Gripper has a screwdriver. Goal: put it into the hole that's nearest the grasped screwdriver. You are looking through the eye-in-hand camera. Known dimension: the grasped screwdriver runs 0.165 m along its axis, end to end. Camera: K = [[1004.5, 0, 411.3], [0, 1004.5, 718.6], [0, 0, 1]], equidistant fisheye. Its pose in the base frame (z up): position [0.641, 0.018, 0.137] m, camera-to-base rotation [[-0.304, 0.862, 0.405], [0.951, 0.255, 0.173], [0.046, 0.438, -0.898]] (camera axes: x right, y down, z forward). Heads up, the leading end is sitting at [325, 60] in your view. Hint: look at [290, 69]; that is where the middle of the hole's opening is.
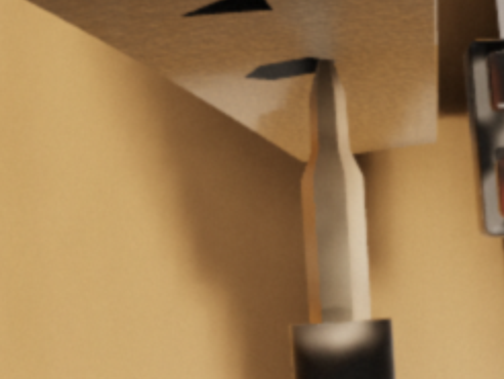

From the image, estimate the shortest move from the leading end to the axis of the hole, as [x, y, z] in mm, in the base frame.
[1.1, -2.2, -2.2]

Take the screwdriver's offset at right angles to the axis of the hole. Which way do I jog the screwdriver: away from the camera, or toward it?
away

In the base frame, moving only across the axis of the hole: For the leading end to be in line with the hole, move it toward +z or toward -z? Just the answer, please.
-z

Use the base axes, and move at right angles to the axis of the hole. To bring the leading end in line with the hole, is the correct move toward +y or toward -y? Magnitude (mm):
2.2 mm -y

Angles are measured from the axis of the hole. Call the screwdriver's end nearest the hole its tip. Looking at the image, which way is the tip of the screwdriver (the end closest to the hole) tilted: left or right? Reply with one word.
right

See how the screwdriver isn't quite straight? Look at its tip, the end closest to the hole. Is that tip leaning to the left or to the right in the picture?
Right

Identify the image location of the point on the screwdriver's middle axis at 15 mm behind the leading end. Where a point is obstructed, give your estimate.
[337, 271]

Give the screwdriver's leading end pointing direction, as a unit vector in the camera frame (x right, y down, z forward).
[-0.05, -0.91, -0.42]

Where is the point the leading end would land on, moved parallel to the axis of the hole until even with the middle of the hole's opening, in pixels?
[324, 57]
